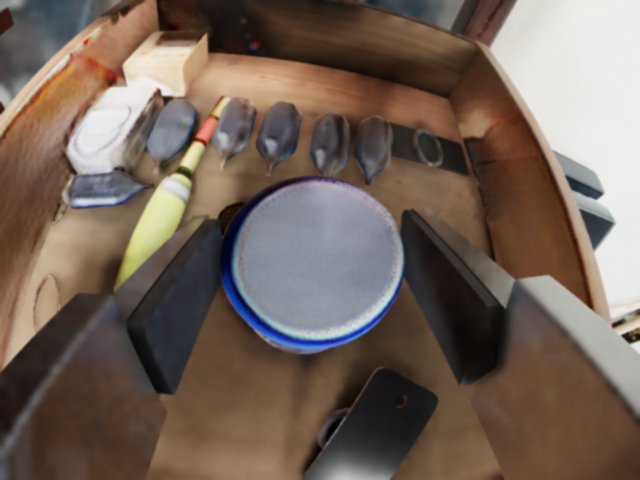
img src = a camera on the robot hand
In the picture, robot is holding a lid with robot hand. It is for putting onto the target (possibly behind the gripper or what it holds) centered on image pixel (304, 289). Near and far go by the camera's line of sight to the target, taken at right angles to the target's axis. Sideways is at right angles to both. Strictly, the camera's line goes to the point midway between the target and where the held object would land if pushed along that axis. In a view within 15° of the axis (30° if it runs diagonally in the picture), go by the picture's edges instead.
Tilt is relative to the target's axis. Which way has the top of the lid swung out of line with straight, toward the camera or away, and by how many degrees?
Toward the camera, 3.8°
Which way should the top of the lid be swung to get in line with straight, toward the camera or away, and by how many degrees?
Away from the camera, 3.8°
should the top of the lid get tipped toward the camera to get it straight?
no
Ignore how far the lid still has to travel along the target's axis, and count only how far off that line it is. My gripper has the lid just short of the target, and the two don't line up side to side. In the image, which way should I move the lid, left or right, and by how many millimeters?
Right, 1.3 mm
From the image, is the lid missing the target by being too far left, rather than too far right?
Yes
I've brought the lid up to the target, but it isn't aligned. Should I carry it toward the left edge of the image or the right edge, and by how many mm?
The right edge, 1.3 mm
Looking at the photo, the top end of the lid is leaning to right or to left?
left
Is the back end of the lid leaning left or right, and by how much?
Left, 9.7°
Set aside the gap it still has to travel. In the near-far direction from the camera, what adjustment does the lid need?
Move it farther from the camera.
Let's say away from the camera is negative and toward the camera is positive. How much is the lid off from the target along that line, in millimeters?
+3.4 mm
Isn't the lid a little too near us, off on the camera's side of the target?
Yes
